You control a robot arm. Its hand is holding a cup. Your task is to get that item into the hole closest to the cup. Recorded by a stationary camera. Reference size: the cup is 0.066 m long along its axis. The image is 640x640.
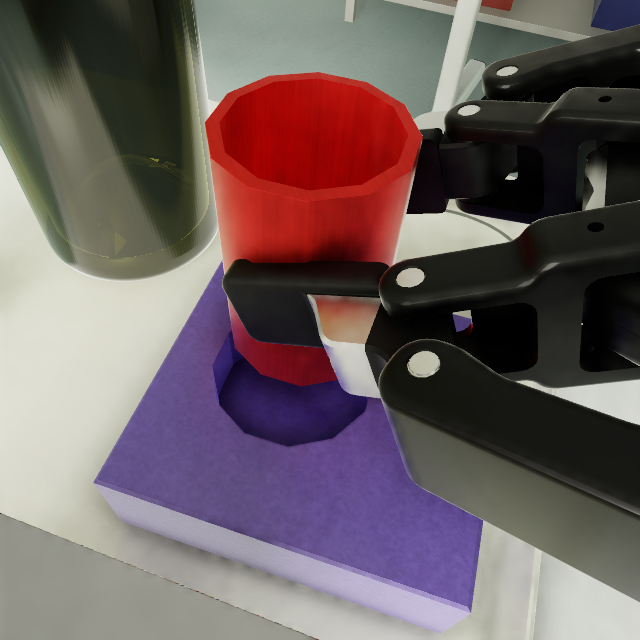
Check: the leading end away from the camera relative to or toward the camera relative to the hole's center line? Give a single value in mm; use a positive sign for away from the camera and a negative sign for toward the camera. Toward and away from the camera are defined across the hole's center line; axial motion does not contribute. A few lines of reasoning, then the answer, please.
Leading end at (305,321), hole at (293,370)
Gap along the axis ≈ 0.6 mm
Pushed straight in, it lands at (305,322)
Its miss has a component of 48.2 px away from the camera
Scale that way ≈ 2.83 px/mm
Offset = 48.2 / 2.83 = 17.0 mm
Answer: +17.0
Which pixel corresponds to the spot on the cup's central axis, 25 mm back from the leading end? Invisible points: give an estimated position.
(308,264)
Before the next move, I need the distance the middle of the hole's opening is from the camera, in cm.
16.0 cm
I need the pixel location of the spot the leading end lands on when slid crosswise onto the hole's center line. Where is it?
(294,369)
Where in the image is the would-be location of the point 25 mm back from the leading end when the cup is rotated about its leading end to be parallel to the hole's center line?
(308,265)
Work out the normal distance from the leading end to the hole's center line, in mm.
17.3
